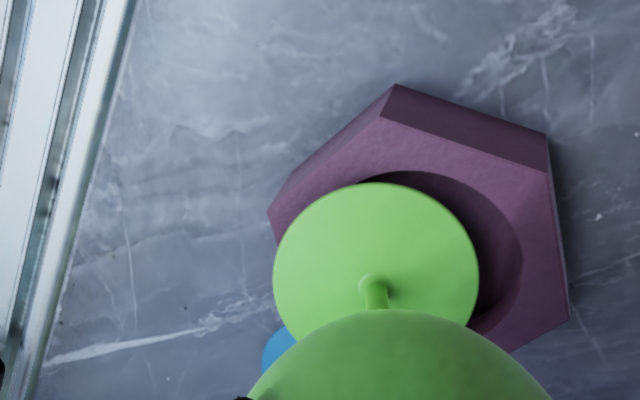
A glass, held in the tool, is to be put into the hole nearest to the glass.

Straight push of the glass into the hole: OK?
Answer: Not yet. Tilt the glass's back end 9° to the left and 14° away from the viewer, pivoting on its leading end. Shift the glass 12.5 mm to the right and 3.4 mm toward the viewer. Then slide it straight in.
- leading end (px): [375, 281]
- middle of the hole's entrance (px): [415, 265]
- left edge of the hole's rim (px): [315, 236]
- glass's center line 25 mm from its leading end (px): [378, 310]
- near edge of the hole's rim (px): [442, 175]
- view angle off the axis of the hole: 33°
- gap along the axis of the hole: 12.4 mm
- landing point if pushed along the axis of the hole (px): [381, 263]
